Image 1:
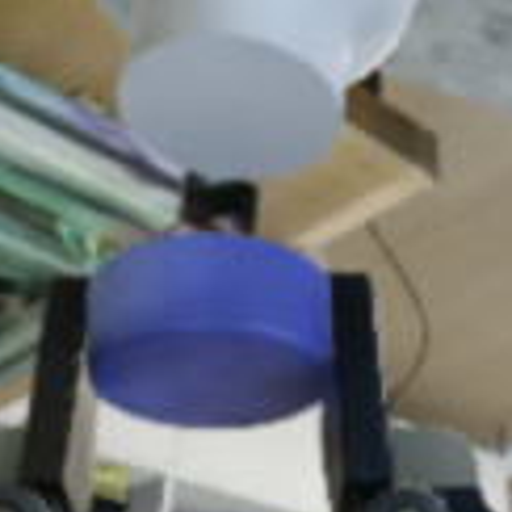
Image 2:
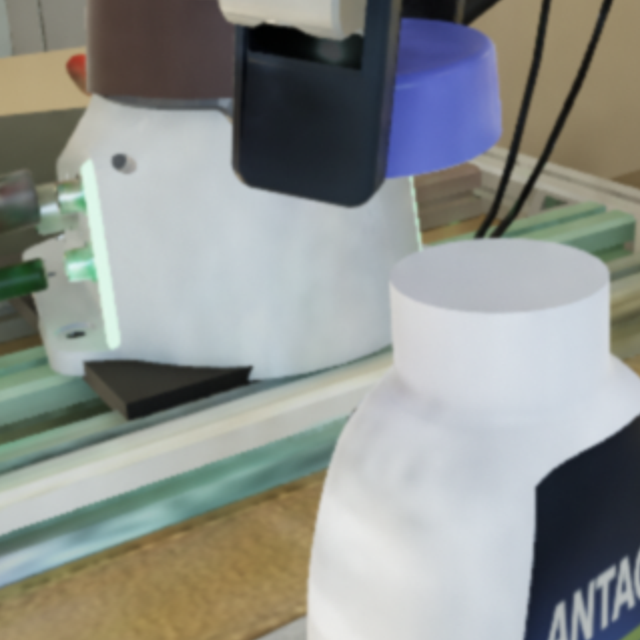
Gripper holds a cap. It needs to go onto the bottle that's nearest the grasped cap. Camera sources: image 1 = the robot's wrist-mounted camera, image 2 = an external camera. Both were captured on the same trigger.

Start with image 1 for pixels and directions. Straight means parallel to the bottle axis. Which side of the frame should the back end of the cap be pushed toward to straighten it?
Left

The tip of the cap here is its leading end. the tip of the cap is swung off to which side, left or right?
left

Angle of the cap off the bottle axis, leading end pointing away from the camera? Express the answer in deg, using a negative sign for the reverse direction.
2.0

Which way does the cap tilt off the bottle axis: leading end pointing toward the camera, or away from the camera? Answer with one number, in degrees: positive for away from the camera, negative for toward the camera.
2.0

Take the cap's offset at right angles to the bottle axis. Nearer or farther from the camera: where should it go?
nearer

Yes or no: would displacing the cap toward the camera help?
Yes
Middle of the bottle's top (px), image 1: (228, 114)
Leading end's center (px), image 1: (211, 298)
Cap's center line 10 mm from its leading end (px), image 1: (210, 355)
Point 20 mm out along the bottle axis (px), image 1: (213, 224)
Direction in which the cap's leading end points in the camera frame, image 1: [0.02, -0.82, 0.57]
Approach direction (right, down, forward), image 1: [0.12, -0.83, 0.54]
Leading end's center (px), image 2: (378, 136)
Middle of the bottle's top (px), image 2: (498, 271)
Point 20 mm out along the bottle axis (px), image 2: (495, 152)
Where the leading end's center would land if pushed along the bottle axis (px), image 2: (385, 263)
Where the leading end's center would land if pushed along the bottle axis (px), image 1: (226, 185)

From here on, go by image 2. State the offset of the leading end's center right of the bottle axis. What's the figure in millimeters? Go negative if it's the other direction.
-18.5
